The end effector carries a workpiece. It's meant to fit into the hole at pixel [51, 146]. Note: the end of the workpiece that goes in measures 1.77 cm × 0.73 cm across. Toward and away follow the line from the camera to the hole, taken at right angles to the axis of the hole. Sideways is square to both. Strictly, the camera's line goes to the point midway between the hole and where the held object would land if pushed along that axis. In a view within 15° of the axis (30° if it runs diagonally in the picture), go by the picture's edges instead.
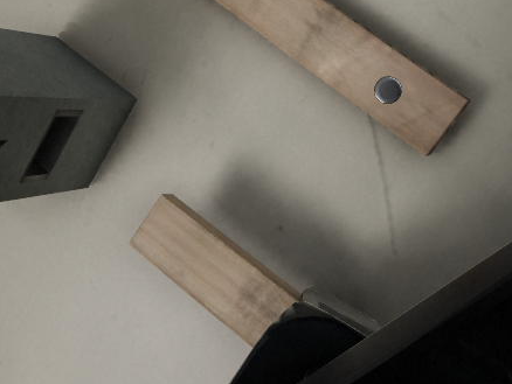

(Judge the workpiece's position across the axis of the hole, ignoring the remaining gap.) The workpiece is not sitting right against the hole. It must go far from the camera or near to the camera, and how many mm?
Near to the camera, by 9.9 mm.
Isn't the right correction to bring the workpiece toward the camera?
Yes
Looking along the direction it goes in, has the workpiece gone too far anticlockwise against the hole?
No
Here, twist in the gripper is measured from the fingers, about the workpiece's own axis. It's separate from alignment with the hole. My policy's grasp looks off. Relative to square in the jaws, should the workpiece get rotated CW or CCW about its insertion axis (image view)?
CCW
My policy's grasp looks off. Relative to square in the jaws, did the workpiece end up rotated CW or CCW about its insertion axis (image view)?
CW
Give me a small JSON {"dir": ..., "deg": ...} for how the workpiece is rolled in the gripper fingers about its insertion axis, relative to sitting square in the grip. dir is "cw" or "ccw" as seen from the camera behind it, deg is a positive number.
{"dir": "cw", "deg": 7}
